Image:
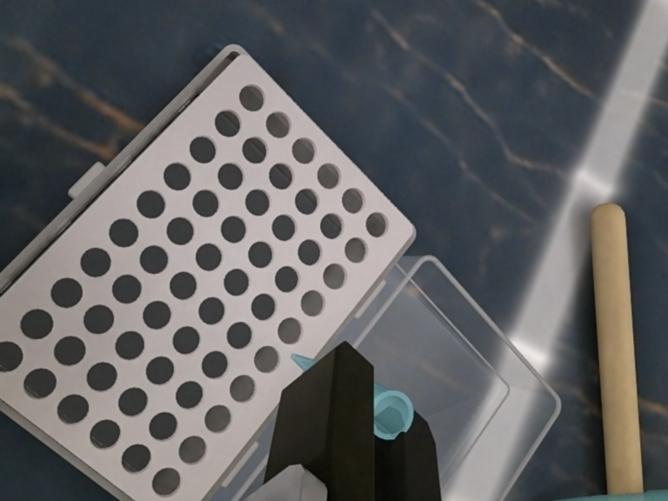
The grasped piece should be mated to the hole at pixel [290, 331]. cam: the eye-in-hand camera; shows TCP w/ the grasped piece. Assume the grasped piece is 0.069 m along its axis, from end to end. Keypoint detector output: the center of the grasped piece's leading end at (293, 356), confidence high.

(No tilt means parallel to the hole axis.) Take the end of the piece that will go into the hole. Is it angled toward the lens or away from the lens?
Away from the lens

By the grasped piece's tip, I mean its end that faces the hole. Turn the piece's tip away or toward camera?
toward
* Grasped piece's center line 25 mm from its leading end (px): (320, 372)
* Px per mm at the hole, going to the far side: 3.3

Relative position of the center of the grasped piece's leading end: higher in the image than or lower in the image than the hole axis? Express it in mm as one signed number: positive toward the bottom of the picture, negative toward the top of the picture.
6.7

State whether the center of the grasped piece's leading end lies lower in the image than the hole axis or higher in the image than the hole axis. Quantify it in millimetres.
6.7 mm lower

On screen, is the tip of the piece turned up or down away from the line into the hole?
up

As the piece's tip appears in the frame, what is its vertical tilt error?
Tip tilted up
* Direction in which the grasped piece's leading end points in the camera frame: [-0.32, -0.02, 0.95]
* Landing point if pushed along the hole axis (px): (287, 354)
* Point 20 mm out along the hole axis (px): (316, 336)
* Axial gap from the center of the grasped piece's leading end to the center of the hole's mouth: 4.8 mm
